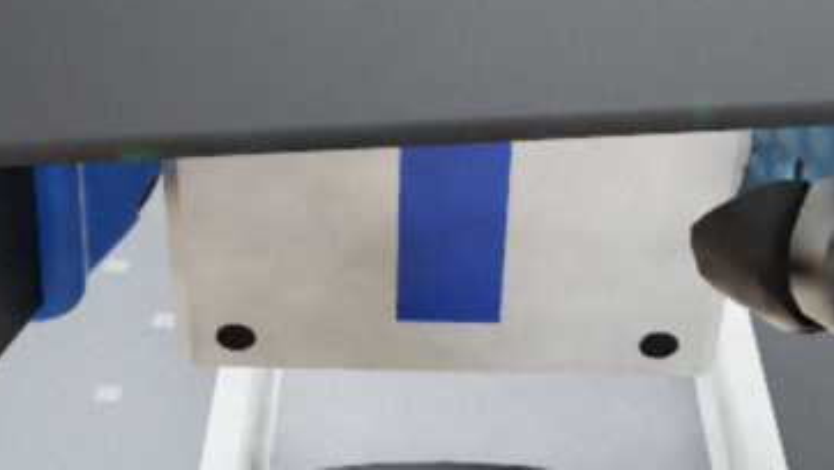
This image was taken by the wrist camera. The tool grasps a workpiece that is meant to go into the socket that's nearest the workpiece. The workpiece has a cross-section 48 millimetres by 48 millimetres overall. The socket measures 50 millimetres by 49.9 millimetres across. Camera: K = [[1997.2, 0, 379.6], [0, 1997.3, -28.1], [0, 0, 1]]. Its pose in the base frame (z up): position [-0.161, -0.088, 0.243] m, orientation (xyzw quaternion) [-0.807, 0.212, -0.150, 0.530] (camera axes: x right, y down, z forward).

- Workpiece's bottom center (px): (443, 192)
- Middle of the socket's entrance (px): (490, 346)
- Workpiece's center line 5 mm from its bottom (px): (444, 155)
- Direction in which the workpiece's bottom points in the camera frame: [-0.01, 0.78, 0.62]
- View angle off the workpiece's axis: 45.3 degrees
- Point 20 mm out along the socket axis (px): (498, 185)
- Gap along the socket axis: 25 mm
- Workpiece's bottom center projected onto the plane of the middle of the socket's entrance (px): (435, 405)

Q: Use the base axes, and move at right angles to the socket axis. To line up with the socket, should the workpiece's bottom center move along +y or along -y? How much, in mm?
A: +y, 6 mm

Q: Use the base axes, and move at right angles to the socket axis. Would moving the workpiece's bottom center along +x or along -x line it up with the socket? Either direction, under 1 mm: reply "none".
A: +x

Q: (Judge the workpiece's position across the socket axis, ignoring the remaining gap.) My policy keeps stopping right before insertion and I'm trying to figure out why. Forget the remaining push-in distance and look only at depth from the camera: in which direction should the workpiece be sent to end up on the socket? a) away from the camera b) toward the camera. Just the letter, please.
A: a

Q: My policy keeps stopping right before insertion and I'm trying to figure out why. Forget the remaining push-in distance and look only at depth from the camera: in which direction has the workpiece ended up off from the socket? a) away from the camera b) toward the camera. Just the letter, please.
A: b

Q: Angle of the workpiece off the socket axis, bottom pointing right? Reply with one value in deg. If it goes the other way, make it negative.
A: -0.5

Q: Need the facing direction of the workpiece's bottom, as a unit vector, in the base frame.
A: [0.14, 0.22, -0.96]

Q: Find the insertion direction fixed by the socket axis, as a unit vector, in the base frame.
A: [0.00, 0.00, -1.00]

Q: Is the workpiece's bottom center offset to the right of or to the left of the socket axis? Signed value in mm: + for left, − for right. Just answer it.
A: 6

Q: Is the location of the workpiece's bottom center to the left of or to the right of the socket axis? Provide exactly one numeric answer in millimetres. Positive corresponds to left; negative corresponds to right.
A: 6

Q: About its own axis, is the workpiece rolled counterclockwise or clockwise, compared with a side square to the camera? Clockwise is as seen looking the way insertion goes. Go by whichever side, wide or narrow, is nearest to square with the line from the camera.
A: Counterclockwise

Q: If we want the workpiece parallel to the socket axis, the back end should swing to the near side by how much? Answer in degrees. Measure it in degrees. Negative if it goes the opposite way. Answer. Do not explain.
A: -15.3

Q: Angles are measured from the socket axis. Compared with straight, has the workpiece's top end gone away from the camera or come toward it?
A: Toward
